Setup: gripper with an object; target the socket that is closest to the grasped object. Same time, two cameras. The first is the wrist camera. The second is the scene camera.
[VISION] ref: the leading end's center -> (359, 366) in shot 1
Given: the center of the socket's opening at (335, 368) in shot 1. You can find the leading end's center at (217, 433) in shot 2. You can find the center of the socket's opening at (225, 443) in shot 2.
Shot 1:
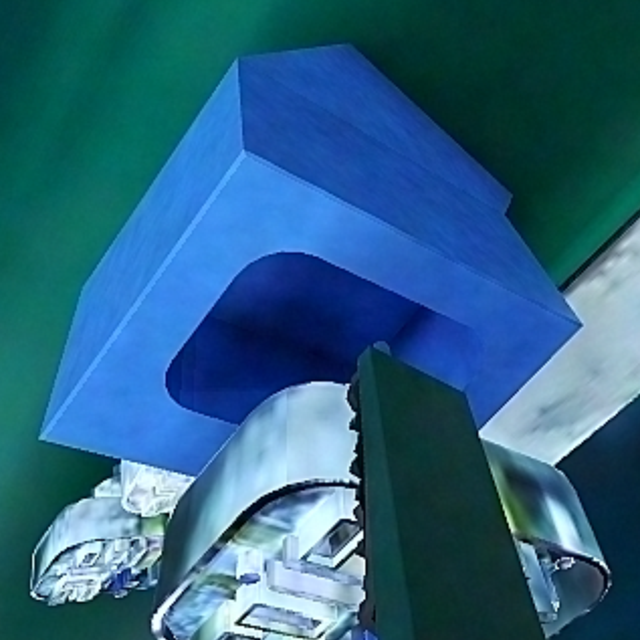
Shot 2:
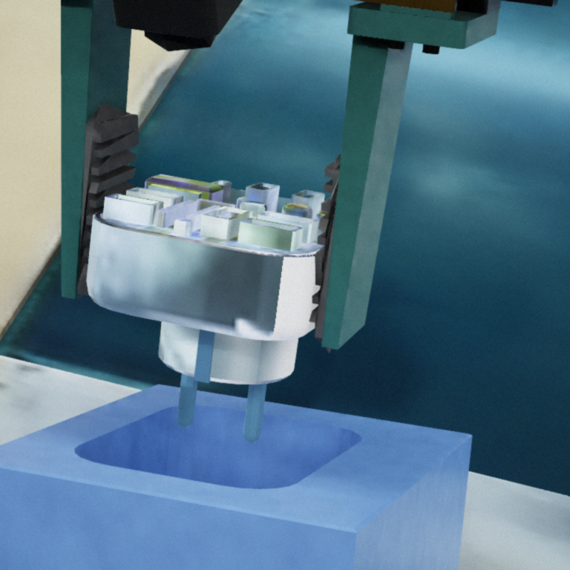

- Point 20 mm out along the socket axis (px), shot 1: (349, 431)
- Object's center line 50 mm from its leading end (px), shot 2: (239, 251)
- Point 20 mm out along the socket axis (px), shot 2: (231, 368)
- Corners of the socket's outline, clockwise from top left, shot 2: (54, 455), (182, 401), (374, 432), (278, 495)
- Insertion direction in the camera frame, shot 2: [-0.09, 0.99, 0.13]
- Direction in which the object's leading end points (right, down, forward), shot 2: [-0.12, 0.97, 0.21]
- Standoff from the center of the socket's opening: 1 mm
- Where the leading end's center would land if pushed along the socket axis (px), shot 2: (216, 437)
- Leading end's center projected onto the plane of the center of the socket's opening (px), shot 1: (359, 363)

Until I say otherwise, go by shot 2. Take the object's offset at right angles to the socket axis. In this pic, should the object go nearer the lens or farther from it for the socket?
Nearer

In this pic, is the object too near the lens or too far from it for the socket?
Too far

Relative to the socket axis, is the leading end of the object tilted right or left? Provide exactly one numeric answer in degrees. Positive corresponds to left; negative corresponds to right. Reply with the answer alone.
+2

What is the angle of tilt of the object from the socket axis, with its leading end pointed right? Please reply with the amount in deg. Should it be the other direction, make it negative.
-2

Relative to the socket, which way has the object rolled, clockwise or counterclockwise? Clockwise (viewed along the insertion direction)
Counterclockwise

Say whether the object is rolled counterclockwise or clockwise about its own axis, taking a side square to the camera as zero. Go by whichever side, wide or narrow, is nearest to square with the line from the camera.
Clockwise

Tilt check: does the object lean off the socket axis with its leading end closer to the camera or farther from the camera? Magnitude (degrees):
Farther, 5°
